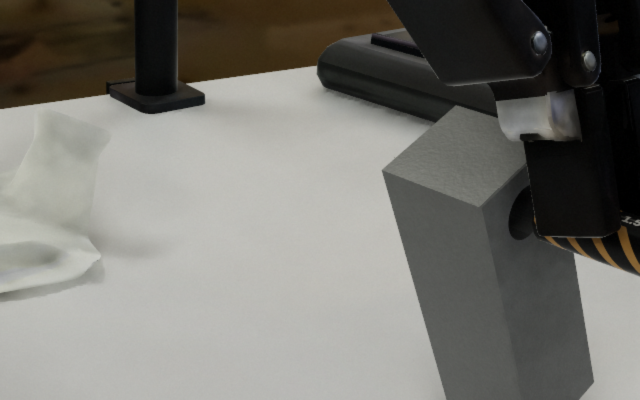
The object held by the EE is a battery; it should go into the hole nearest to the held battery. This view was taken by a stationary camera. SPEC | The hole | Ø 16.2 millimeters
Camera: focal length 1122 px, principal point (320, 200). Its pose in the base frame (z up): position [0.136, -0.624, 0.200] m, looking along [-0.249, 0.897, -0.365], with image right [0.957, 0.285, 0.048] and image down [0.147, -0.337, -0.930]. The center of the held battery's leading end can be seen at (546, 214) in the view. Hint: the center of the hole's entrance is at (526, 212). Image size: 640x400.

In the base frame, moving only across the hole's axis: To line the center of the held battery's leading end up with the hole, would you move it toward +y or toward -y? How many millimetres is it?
1.8 mm +y

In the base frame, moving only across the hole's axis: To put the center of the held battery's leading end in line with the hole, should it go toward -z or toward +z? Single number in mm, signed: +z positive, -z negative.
-2.4

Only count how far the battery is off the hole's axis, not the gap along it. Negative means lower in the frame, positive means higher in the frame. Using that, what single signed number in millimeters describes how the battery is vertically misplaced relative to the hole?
+1.4 mm

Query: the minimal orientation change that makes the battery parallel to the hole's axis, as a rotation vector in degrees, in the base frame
[0, 1, -1]

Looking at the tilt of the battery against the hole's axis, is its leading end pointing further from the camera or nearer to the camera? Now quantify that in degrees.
0°

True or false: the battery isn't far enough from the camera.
True

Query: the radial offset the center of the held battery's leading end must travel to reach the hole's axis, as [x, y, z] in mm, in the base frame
[1.0, 1.8, -2.4]
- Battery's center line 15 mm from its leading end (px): (594, 230)
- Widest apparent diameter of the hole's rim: 59 px
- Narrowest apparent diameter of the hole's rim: 31 px
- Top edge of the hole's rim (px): (537, 184)
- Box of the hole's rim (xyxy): [508, 184, 544, 240]
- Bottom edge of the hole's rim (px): (516, 239)
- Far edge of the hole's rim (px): (541, 217)
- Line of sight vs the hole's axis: 59°
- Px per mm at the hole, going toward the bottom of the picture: 3.6
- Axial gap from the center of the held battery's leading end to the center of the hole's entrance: 7.7 mm
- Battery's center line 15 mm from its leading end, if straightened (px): (594, 231)
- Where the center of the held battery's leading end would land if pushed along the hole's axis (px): (523, 205)
